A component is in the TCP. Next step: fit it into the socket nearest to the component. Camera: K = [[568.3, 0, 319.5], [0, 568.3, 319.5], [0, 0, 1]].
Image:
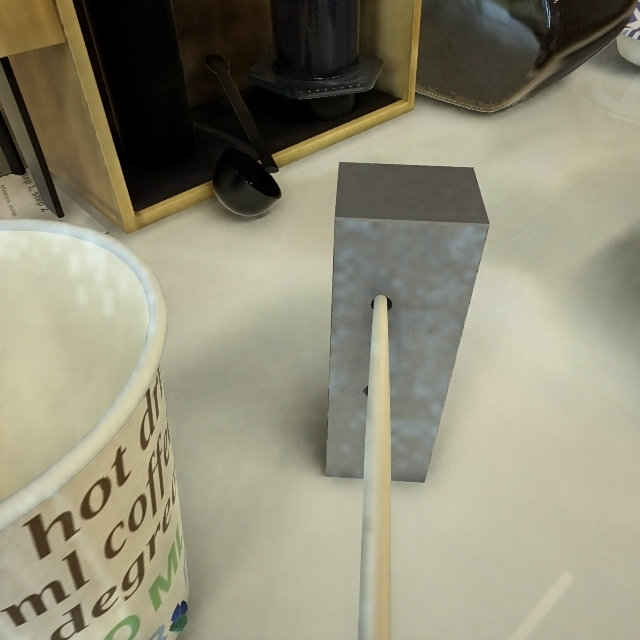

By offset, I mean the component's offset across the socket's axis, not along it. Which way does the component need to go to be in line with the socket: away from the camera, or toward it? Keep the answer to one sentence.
It needs to go away from the camera.
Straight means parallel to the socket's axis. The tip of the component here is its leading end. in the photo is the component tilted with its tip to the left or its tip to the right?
right
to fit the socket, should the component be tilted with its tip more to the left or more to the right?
left
